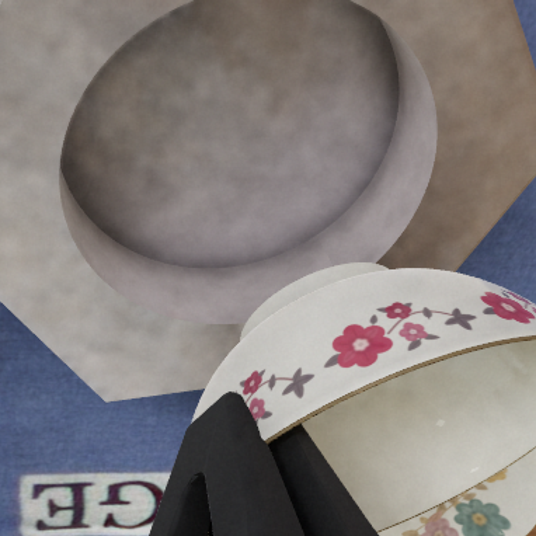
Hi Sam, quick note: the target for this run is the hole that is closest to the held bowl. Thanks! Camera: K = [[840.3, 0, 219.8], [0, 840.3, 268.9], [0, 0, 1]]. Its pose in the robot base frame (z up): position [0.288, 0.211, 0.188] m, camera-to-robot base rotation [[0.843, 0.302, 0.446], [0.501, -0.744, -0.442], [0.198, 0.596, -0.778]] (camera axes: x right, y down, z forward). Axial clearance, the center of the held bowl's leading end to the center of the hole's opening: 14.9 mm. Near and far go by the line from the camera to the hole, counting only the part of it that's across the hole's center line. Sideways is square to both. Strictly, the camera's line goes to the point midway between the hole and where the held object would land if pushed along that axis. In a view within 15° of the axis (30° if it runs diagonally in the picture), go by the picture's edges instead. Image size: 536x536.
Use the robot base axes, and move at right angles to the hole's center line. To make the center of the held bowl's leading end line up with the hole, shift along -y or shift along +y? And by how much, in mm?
+y, 18.7 mm

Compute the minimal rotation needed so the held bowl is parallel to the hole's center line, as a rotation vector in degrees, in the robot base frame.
[-10, -16, 0]

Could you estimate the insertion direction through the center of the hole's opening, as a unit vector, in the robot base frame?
[0.00, 0.00, -1.00]

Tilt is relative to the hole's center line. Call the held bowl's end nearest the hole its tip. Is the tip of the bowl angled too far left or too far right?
Too far left

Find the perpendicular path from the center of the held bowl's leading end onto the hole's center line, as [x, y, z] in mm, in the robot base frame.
[-25.4, 18.7, 0.0]

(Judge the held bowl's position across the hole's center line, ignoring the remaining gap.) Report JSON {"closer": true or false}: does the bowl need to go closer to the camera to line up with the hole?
{"closer": true}

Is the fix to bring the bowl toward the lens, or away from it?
Toward the lens, 31.6 mm.

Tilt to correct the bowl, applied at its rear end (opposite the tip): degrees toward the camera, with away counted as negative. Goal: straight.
19°

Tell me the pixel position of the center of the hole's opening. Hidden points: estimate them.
(254, 177)

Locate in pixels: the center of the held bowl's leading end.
(319, 316)

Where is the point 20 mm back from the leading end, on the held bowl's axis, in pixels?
(356, 391)

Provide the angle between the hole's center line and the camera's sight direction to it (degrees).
34°

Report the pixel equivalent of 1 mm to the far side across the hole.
3.9

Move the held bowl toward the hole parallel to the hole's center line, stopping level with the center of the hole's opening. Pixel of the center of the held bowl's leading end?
(301, 276)

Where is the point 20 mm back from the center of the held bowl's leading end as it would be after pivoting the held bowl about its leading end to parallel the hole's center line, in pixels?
(347, 377)
